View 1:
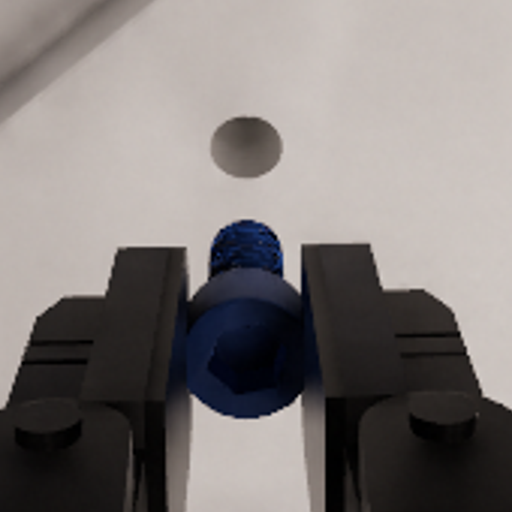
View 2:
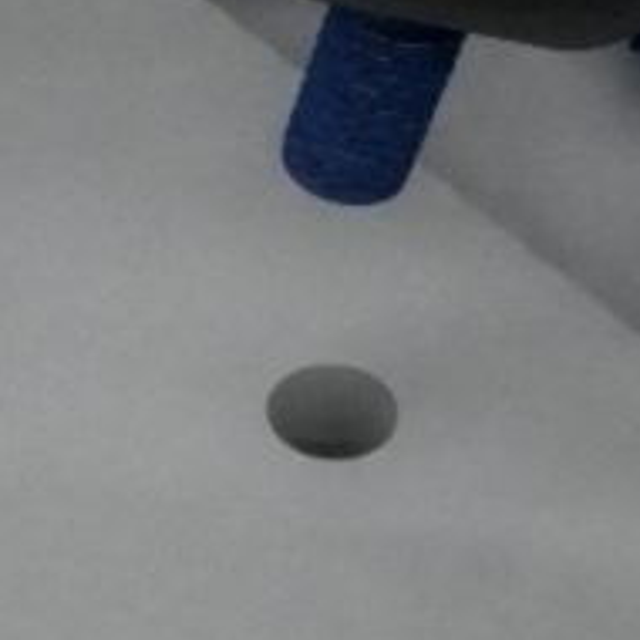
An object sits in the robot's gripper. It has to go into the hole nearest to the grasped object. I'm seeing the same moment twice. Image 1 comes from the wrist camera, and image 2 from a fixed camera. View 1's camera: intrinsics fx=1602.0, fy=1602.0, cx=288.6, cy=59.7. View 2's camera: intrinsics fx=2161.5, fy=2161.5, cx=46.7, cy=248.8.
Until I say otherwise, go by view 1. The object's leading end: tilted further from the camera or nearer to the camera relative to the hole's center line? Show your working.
Leading end at (246, 252)
20 mm back along its center line: (244, 325)
If it were straight, that would be at (245, 362)
The difference has a component of 34.3 px nearer to the camera
At about 7.93 px/mm, that's 34.3 / 7.93 = 4.3 mm
Its rear end leans asin(4.3 / 20) = 12° that way, so its leading end points further from the camera
Final answer: further

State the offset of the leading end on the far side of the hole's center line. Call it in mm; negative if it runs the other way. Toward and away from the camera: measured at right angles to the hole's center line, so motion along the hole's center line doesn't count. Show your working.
View 1: leading end at (246, 252), hole at (246, 148)
View 2: leading end at (343, 162), hole at (332, 409)
Let g be the gap along the axis, d the offset away from view 1's camera, and s the offset to the right in view 1
s ≈ 0.0 mm
In view 1 it looks 11.8 mm out along the axis: 0.51 g + 0.86 d = 11.8
In view 2 it looks 15.6 mm out along the axis: 0.68 g - 0.02 d - 0.74 s = 15.6
Solving: g = 22.9 mm, d = 0.1 mm
Final answer: 0.1

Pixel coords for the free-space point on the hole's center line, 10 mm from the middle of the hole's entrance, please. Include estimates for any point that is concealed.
(246, 190)

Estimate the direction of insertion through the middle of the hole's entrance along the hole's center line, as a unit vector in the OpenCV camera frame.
[-0.02, -0.46, 0.89]

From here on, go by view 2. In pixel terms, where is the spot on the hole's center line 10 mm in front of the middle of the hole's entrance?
(338, 309)

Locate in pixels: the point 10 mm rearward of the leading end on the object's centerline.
(386, 40)

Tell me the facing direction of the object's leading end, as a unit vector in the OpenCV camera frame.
[-0.16, 0.71, 0.69]

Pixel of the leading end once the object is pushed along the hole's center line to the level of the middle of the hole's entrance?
(329, 409)

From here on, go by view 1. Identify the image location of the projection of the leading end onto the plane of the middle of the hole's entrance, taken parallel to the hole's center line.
(246, 149)
